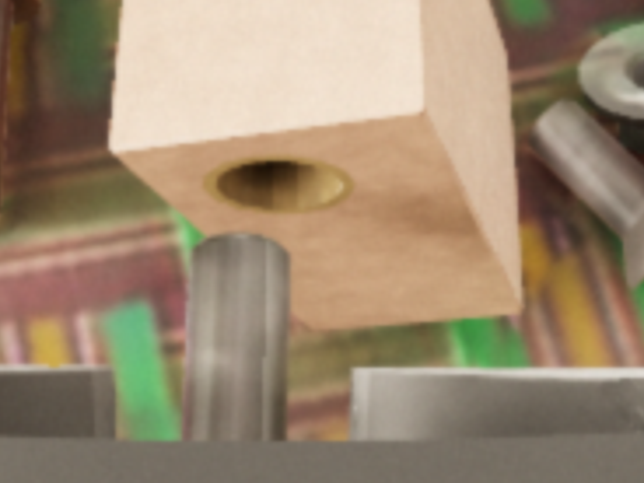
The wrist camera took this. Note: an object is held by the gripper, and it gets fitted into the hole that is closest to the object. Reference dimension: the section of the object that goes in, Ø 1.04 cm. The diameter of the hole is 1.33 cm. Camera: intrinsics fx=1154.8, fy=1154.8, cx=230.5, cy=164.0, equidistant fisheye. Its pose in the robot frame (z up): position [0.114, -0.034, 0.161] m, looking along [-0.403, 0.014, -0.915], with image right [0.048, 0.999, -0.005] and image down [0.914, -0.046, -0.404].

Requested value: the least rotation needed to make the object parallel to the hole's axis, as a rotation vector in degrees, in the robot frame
[0, -2, 0]
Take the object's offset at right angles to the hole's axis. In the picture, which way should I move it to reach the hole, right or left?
right
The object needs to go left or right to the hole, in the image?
Right
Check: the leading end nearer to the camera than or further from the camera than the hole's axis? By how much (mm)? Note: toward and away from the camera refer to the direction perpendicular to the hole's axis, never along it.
Nearer, 0.4 mm
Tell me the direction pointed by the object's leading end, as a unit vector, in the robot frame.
[-1.00, 0.08, 0.04]
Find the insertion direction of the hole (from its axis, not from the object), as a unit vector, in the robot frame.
[-1.00, 0.09, 0.00]
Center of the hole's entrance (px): [278, 186]
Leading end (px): [240, 244]
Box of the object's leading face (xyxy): [190, 228, 290, 259]
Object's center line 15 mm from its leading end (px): [235, 389]
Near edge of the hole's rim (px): [280, 160]
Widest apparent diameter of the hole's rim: 127 px
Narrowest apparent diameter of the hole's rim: 48 px
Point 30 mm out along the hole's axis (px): [270, 473]
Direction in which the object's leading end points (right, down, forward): [0.03, -0.93, 0.37]
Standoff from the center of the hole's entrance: 6.6 mm
